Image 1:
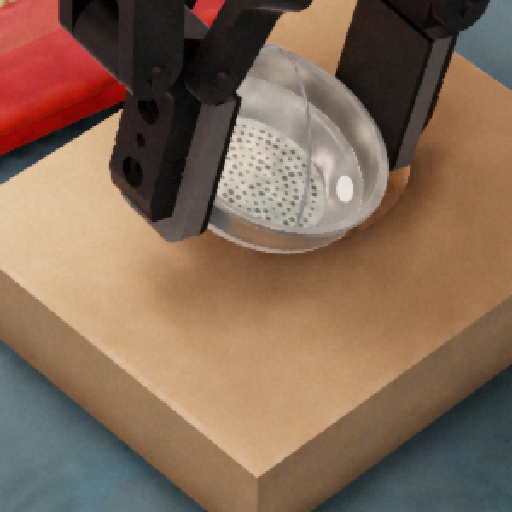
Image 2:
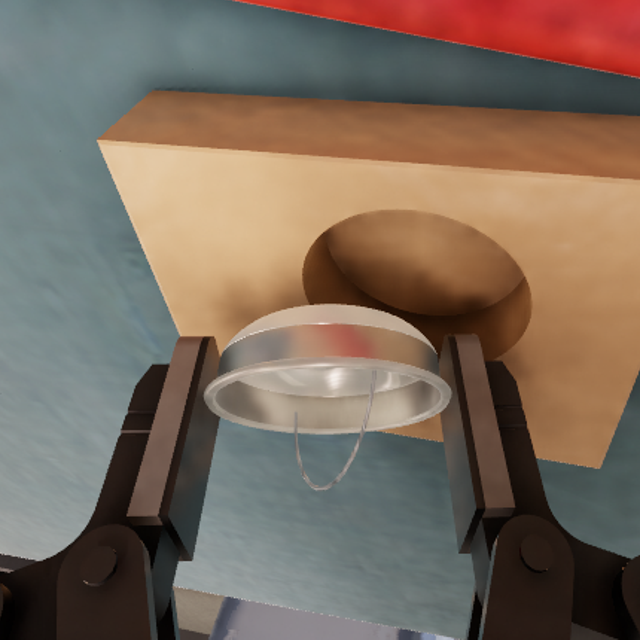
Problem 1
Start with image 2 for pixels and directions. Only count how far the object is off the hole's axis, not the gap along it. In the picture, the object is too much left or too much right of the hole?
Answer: Too much left

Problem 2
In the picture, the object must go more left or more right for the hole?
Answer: More right

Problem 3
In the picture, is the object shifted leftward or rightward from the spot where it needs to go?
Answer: It's shifted leftward.

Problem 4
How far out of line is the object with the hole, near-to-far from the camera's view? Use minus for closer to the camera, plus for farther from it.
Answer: +9 mm

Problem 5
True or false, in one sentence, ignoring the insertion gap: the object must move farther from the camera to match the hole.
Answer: False, it must not move farther from the camera.

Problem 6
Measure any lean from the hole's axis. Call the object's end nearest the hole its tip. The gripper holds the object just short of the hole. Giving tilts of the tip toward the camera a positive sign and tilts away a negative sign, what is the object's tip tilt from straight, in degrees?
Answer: +14°

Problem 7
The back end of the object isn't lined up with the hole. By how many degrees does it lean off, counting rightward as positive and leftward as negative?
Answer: +16°
